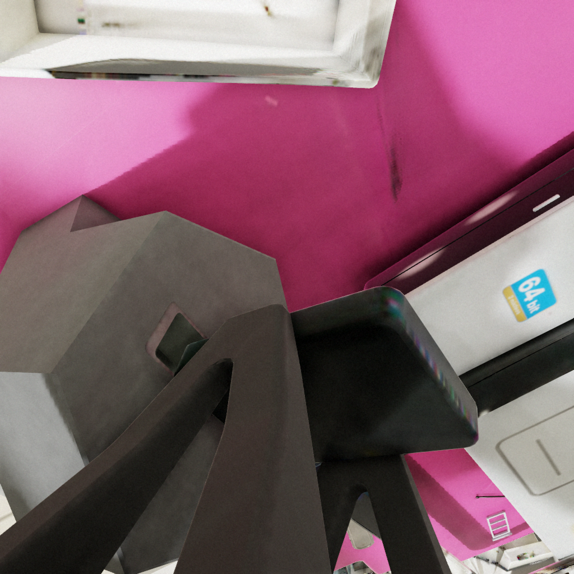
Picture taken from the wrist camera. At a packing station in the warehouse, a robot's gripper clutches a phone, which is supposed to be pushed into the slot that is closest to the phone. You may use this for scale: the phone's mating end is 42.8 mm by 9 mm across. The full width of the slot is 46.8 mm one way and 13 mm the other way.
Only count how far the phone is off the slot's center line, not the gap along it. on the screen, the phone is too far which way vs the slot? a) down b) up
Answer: a

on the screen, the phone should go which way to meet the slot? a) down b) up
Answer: b

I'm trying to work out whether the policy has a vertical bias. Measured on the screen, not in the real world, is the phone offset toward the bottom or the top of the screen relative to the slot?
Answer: Bottom

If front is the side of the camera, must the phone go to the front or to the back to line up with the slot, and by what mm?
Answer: To the back, 5.0 mm.

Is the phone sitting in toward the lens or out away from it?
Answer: in

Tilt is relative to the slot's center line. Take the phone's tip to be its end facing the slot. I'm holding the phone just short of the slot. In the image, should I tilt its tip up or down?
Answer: Up

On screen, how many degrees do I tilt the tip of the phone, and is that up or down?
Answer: 11°, up
